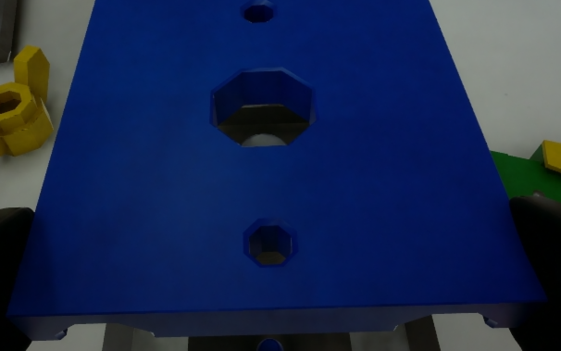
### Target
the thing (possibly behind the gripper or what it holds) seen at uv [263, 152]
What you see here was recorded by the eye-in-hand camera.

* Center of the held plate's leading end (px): [264, 140]
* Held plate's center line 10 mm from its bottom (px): [263, 111]
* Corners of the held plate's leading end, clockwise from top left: [108, 27], [410, 13], [522, 328], [31, 341]
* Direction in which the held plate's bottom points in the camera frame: [0.04, 0.63, 0.77]
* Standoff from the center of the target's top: 2.2 mm
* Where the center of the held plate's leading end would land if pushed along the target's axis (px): [264, 146]
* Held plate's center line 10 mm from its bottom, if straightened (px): [263, 111]

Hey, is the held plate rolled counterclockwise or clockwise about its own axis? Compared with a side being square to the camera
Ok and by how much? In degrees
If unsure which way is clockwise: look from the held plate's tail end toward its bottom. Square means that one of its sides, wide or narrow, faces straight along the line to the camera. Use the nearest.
Counterclockwise, 1.2°

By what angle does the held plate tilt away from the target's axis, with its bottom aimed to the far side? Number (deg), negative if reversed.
+0.5

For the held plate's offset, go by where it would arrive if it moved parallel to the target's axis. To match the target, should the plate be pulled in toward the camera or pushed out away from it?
Pulled in

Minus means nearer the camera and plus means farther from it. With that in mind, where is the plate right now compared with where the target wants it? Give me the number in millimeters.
+1.9 mm
